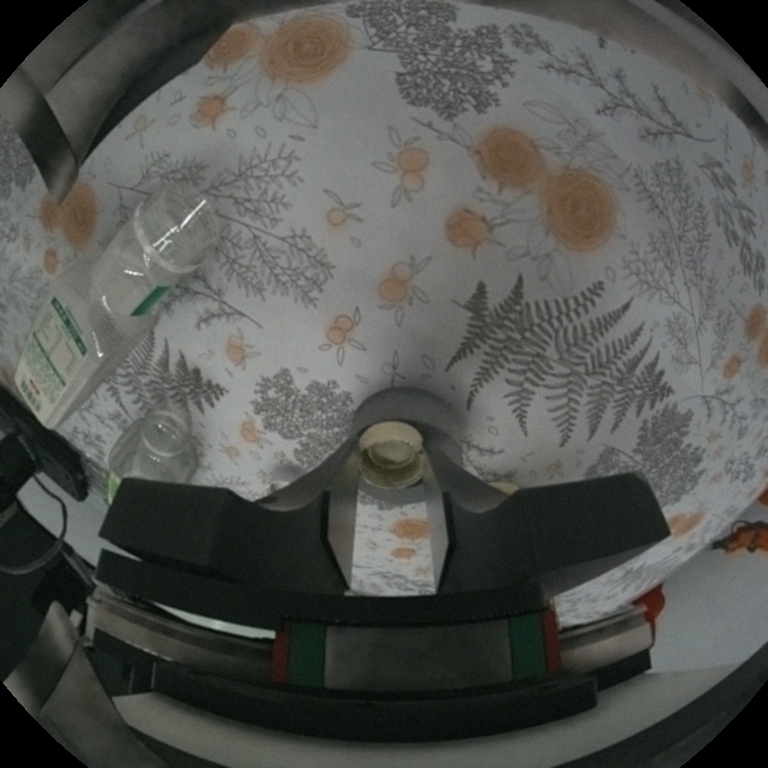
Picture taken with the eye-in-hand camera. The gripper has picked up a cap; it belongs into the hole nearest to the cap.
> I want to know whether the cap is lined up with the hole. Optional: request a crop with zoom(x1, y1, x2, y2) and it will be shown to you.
zoom(260, 350, 460, 550)
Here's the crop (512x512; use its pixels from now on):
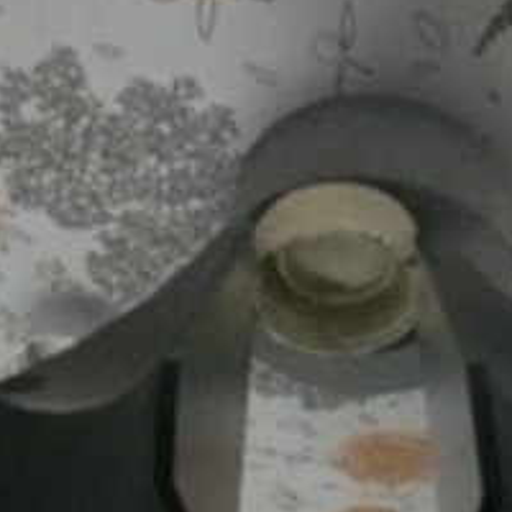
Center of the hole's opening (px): [363, 301]
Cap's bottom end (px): [337, 247]
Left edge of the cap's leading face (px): [254, 243]
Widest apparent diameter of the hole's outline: 161 px
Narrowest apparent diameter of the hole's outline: 113 px
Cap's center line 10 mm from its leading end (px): [336, 284]
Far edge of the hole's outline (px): [358, 353]
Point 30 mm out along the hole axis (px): [356, 418]
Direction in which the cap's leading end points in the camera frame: [0.03, -0.51, 0.86]
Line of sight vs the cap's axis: 41 deg
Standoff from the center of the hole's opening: 5.5 mm
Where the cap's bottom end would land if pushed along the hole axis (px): [338, 228]
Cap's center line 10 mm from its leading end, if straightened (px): [333, 284]
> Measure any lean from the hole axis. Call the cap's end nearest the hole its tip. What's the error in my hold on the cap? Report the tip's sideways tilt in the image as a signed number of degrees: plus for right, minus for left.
-3°
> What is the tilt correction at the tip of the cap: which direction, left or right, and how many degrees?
Right, 3°
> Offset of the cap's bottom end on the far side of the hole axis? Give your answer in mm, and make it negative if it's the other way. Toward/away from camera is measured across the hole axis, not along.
-19.0
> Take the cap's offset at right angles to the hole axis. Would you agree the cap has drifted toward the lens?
Yes
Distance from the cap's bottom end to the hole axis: 19.9 mm
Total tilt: 3 deg
